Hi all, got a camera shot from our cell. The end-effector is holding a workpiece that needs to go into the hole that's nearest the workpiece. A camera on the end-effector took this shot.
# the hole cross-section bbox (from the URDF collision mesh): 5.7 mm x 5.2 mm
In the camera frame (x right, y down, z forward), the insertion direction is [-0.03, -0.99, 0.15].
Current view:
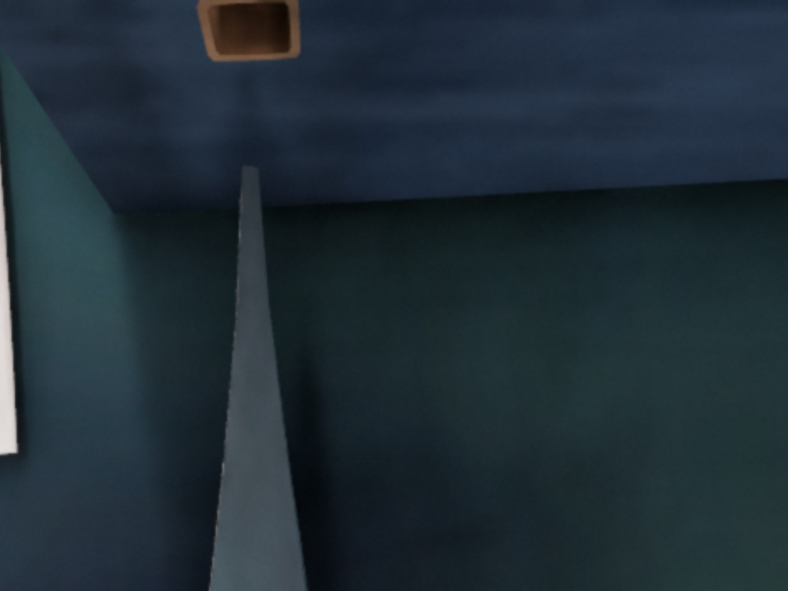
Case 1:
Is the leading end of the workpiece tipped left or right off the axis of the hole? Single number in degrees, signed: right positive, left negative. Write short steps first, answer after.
Leading end at (248,184)
20 mm back along its center line: (254,495)
If it were straight, that would be at (257,497)
The difference has a component of 2.7 px left
At about 16.83 px/mm, that's 2.7 / 16.83 = 0.2 mm
Its rear end leans asin(0.2 / 20) = 1° that way, so its leading end points right
Final answer: 1
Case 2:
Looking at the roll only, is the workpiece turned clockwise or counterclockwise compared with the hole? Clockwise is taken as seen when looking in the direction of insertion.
clockwise
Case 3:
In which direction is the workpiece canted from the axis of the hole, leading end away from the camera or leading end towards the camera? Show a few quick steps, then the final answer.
If it were straight, the workpiece would be seen about 66° from end-on
It's seen about 61° from end-on
Its rear end leans 66 - 61 = 5° towards the camera, so its leading end points away from the camera
Final answer: away
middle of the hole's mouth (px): (250,30)
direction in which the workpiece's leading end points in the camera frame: [-0.02, -0.97, 0.24]
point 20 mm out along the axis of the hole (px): (259,324)
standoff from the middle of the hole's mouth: 10.7 mm
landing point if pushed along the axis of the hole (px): (244,32)
